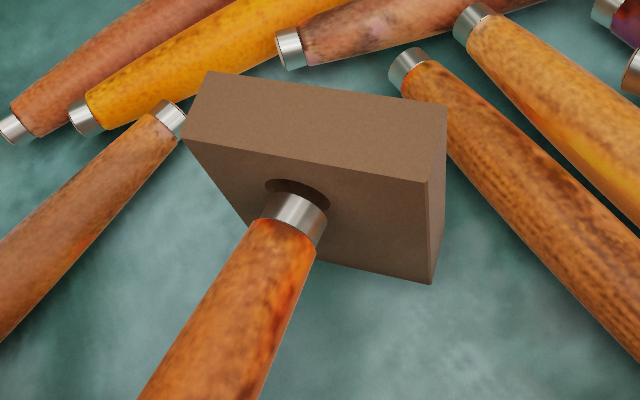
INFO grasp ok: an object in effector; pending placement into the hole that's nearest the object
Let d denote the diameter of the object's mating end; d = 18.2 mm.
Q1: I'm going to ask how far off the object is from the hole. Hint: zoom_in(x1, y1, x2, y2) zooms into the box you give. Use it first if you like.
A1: zoom_in(120, 80, 420, 380)
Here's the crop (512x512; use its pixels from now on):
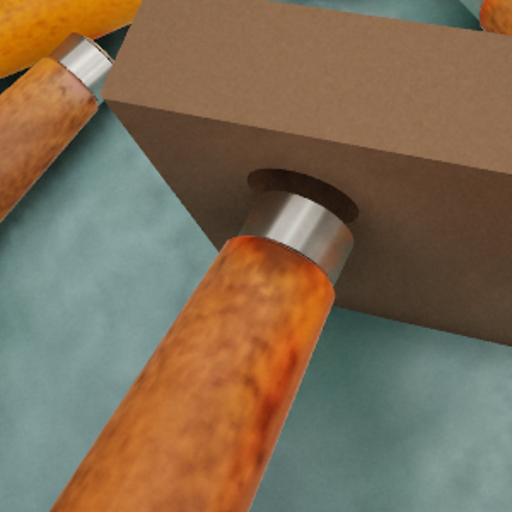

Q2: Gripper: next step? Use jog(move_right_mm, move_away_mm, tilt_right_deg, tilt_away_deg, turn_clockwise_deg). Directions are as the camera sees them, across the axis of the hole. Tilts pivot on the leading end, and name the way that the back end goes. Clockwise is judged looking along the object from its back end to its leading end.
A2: jog(-2.0, 0.6, 8, 4, 0)

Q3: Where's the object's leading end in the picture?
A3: [309, 214]

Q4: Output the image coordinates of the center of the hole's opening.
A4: [302, 197]

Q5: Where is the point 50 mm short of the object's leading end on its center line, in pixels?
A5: [161, 497]

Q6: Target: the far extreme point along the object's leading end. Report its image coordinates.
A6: [302, 234]

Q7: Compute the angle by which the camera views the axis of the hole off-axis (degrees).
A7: 69°

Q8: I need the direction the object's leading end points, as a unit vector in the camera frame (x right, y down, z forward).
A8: [0.41, -0.80, 0.43]

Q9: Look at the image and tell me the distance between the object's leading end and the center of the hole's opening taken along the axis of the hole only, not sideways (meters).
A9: 0.0028 m

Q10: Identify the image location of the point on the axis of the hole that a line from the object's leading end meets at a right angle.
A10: [297, 212]

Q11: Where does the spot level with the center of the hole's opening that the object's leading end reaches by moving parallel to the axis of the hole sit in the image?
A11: [314, 200]

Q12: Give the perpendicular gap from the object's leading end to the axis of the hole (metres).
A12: 0.0021 m
